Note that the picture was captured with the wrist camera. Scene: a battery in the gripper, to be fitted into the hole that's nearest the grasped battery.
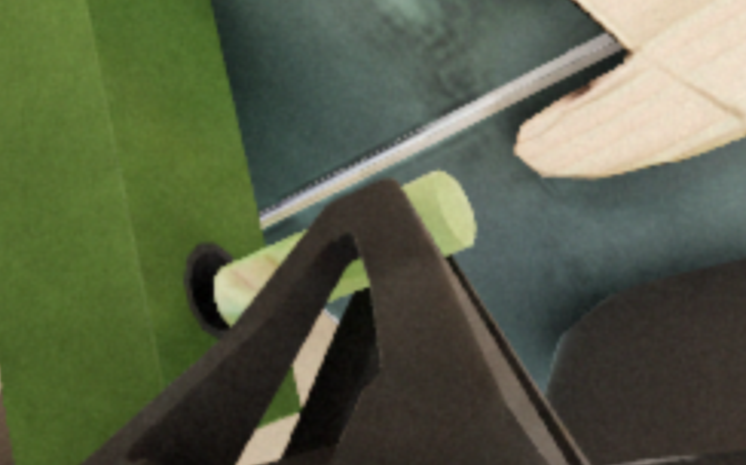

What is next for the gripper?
Tilt the battery's rear end 6° toward the bottom of the picture, pivoting on its leading end. Move the battery 3.0 mm toward the top of the picture and 5.7 mm to the far side. Then push it straight in.
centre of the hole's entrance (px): [217, 290]
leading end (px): [233, 301]
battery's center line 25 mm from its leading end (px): [337, 257]
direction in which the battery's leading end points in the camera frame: [-0.80, 0.37, 0.48]
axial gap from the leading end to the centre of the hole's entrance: 7.3 mm
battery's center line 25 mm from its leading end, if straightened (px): [340, 272]
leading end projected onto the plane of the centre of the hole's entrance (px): [204, 309]
